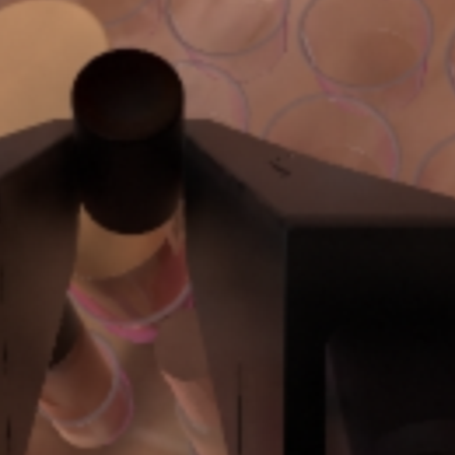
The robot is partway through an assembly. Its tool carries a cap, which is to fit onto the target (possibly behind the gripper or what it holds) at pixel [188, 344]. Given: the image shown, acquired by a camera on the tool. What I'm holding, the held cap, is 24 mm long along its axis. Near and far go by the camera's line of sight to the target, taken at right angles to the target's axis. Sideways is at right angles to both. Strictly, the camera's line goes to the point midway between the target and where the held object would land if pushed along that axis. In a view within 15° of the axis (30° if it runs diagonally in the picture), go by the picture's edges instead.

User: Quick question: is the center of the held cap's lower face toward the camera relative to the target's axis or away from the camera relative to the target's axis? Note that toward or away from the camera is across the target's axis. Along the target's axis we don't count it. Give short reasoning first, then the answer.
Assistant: Lower end at [131, 189], target at [188, 344]
Gap along the axis ≈ 34.7 mm
Pushed straight on, it lands at [181, 292]
Its miss has a component of 48.7 px away from the camera
Scale that way ≈ 6.24 px/mm
Offset = 48.7 / 6.24 = 7.8 mm
Answer: away
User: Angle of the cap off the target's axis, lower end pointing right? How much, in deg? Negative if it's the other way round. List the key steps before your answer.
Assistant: Lower end at [131, 189]
20 mm back along its center line: [127, 106]
If it were straight, that would be at [95, 116]
The difference has a component of 32.8 px right
At about 7.72 px/mm, that's 32.8 / 7.72 = 4.2 mm
Its top leans asin(4.2 / 20) = 12° that way, so its lower end points left
Answer: -12
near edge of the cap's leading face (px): [153, 233]
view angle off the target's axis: 24°
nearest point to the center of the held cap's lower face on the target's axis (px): [137, 244]
